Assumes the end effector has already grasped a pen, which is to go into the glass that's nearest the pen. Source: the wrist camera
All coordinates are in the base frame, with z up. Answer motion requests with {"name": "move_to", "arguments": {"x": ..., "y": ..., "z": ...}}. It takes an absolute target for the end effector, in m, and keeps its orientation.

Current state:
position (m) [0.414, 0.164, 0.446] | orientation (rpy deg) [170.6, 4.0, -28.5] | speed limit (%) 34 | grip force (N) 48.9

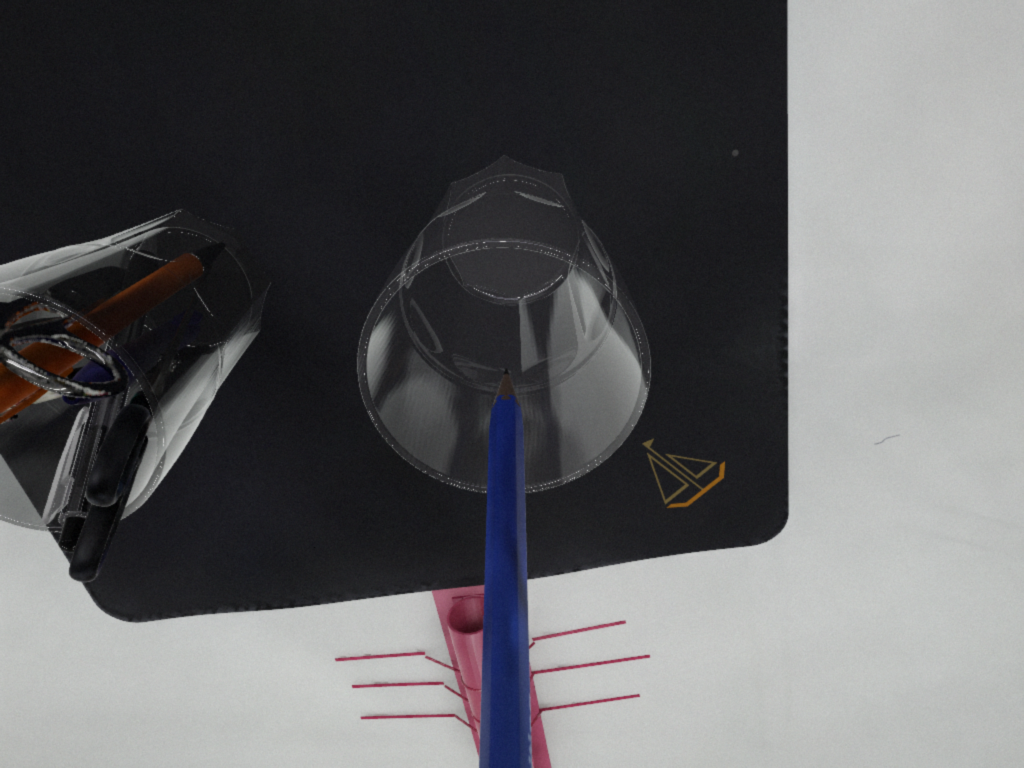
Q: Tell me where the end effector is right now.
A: [0.414, 0.164, 0.446]
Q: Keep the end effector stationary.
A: {"name": "move_to", "arguments": {"x": 0.414, "y": 0.164, "z": 0.446}}
